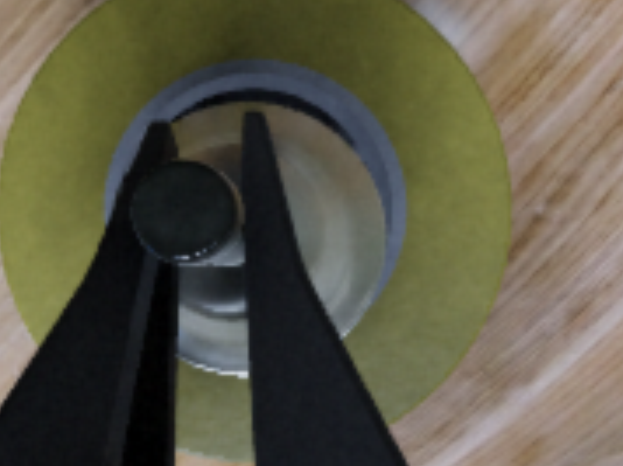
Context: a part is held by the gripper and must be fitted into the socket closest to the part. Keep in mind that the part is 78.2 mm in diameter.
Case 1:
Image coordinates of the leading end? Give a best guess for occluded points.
[246, 238]
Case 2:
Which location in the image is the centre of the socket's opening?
[255, 208]
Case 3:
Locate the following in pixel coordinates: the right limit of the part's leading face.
[385, 236]
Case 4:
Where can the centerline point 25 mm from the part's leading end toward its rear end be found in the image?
[239, 235]
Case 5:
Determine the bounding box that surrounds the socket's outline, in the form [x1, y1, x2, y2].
[118, 73, 392, 343]
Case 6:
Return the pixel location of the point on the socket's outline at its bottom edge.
[255, 343]
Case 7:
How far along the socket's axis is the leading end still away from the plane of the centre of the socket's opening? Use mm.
Hard to tell from nearly end-on: roughly 4 to 30 mm. A look from the side would settle it.
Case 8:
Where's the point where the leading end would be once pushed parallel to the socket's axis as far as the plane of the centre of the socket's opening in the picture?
[245, 236]
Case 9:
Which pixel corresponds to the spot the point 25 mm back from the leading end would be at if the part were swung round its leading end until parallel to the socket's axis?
[246, 241]
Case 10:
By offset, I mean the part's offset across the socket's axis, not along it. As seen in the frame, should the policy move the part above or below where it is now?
Above
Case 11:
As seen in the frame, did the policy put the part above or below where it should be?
Below
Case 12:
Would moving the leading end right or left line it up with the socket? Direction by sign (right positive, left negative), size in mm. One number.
3.0
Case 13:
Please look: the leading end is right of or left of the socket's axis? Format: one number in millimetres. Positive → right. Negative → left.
-3.0
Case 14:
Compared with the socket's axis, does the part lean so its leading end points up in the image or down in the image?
Down
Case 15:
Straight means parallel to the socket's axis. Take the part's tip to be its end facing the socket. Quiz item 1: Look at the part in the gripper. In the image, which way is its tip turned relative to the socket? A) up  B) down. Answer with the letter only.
B
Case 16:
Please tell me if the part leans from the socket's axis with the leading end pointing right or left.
Right
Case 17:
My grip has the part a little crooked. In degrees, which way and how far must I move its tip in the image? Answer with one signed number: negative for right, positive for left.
4°
